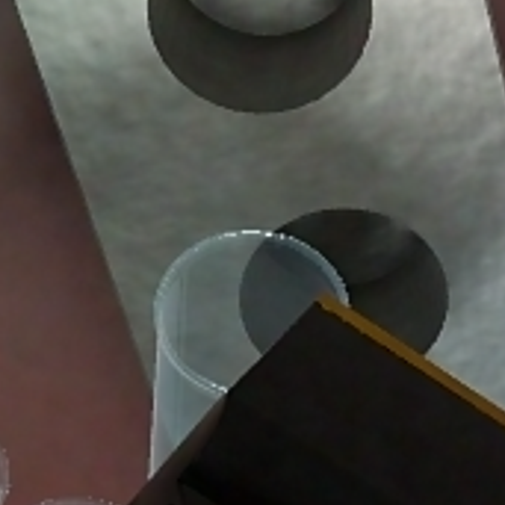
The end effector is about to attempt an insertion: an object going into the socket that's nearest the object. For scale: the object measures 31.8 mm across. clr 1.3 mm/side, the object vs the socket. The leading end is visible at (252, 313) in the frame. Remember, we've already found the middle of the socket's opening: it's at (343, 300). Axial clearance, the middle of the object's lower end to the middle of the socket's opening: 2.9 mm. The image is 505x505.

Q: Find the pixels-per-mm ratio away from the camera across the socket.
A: 5.2

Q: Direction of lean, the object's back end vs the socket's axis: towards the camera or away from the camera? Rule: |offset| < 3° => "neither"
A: neither

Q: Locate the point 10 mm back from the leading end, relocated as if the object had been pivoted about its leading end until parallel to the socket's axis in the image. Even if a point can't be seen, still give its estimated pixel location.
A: (249, 348)

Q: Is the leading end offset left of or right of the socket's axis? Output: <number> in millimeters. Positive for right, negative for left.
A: -15

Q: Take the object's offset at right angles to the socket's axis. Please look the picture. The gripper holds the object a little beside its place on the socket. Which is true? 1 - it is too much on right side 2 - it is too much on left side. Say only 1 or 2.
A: 2

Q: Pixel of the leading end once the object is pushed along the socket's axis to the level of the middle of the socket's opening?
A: (252, 304)

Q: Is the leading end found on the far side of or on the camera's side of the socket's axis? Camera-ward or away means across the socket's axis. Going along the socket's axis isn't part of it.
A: far side

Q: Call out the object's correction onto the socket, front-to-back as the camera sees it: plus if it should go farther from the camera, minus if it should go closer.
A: -1 mm

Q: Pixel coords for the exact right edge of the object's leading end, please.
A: (349, 315)

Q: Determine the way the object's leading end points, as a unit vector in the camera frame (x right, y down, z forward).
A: [0.01, -0.37, 0.93]

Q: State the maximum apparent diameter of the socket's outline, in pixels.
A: 210

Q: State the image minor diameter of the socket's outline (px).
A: 180

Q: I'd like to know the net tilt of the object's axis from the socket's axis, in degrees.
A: 0
